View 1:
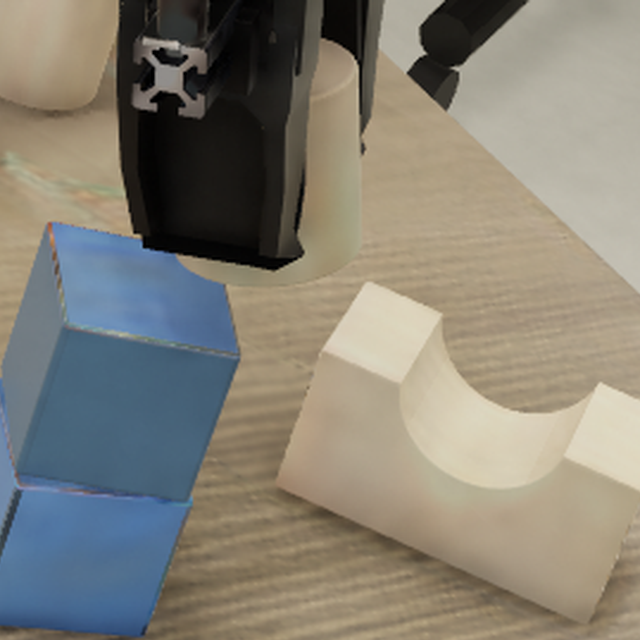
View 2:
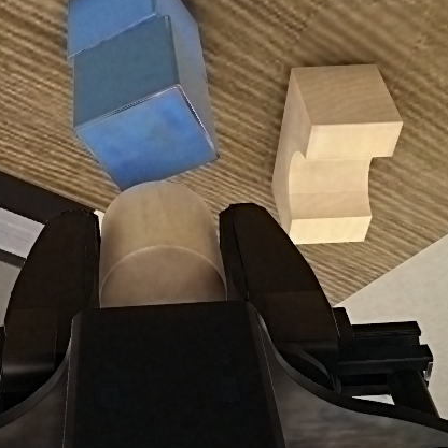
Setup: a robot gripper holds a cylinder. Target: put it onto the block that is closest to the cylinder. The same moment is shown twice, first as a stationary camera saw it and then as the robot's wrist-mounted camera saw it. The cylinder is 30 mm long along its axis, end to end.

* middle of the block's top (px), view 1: [143, 286]
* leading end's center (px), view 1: [267, 244]
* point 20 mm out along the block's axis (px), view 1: [179, 181]
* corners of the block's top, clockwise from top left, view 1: [45, 217], [220, 250], [244, 357], [61, 324]
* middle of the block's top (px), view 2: [149, 144]
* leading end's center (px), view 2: [157, 229]
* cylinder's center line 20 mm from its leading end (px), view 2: [161, 275]
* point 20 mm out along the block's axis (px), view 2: [154, 203]
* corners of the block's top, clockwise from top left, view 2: [69, 129], [178, 84], [224, 158], [123, 195]
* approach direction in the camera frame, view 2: [-0.05, -0.72, 0.69]
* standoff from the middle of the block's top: 15.4 mm
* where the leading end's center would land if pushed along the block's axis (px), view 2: [153, 185]
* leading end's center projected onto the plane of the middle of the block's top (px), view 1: [238, 324]

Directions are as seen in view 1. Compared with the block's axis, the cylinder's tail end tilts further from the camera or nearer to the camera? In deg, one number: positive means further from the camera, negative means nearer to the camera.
1

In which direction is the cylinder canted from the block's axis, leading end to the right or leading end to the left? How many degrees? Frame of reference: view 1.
right, 20°

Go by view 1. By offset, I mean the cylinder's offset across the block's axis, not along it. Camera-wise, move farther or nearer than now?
Farther

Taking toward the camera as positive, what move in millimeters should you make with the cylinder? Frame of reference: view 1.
-1.3 mm

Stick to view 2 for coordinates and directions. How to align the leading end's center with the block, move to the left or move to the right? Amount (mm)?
left, 0.1 mm

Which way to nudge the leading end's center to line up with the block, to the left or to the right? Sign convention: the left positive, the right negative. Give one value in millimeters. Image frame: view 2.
0.1
